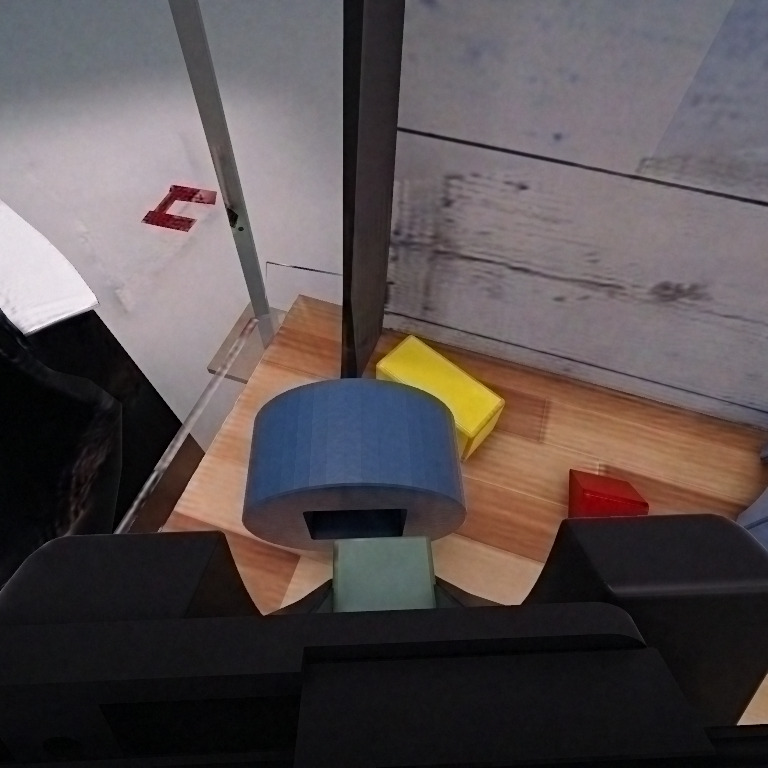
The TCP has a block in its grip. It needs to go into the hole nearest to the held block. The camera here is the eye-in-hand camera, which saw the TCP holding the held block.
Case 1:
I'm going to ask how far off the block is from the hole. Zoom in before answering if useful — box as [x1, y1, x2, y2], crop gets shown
[190, 430, 470, 710]
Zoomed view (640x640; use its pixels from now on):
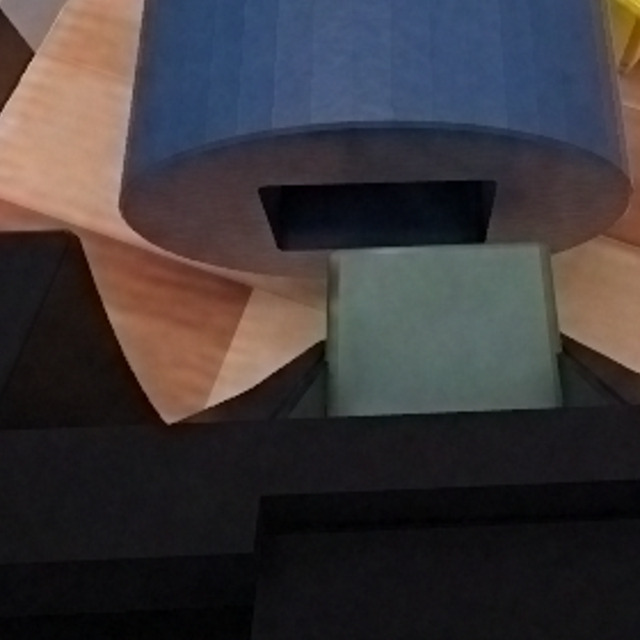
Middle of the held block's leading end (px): (436, 281)
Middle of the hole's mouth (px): (379, 218)
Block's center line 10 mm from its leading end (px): (439, 354)
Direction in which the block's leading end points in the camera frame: [-0.04, -0.77, 0.64]
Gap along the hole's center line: 10 mm
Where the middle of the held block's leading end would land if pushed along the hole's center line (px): (434, 212)
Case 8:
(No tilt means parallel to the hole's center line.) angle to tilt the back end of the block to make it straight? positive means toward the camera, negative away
-7°
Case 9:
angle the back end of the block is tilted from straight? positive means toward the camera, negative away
+7°
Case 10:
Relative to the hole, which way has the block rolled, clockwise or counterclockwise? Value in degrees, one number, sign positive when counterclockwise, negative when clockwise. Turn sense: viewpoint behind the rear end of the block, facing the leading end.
0
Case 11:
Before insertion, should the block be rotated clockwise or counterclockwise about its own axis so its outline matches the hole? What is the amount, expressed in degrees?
0°
